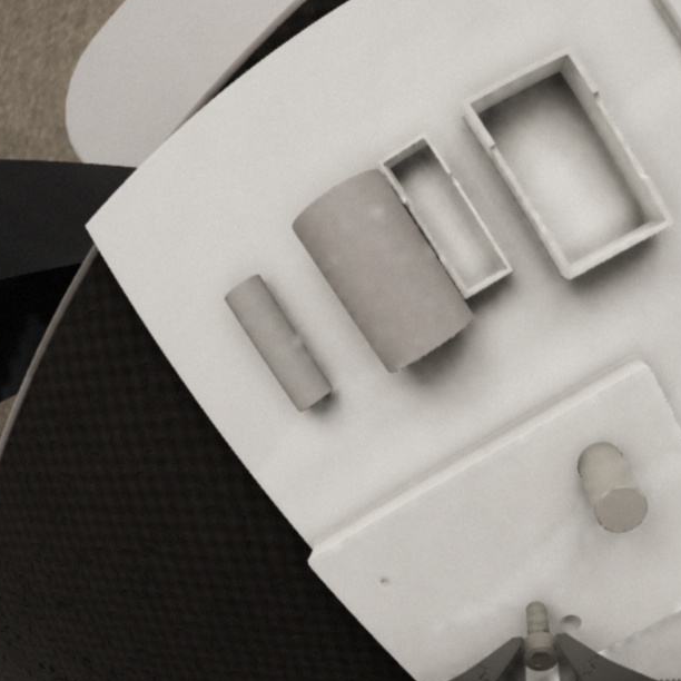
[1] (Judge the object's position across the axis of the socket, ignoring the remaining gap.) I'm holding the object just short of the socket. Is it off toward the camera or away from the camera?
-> It's off toward the camera.
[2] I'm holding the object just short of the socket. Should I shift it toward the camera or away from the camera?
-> I should shift it away from the camera.
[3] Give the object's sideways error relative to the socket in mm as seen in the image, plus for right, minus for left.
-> -12.8 mm
